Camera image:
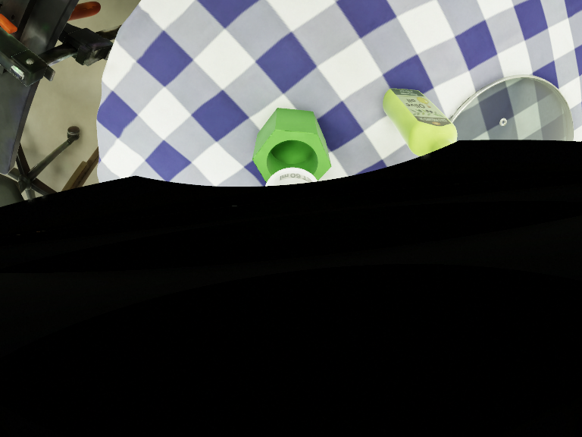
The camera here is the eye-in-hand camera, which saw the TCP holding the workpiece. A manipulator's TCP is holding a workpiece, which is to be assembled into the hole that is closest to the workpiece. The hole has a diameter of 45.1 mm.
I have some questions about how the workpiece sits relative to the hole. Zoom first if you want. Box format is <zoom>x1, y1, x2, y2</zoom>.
<zoom>240, 110, 360, 230</zoom>
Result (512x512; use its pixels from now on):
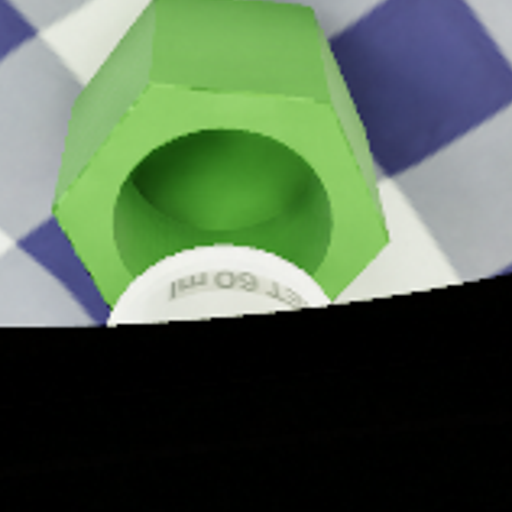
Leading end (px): (223, 359)
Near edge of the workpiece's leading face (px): (221, 244)
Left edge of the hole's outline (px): (112, 229)
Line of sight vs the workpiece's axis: 25°
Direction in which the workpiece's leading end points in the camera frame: [-0.01, -0.49, 0.87]
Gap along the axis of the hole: 39 mm
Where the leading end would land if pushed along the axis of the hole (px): (221, 246)
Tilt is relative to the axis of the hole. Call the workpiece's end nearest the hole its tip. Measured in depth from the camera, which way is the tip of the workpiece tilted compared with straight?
Away from the camera
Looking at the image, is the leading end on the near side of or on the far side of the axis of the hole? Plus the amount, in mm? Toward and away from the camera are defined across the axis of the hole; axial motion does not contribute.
5 mm to the far side
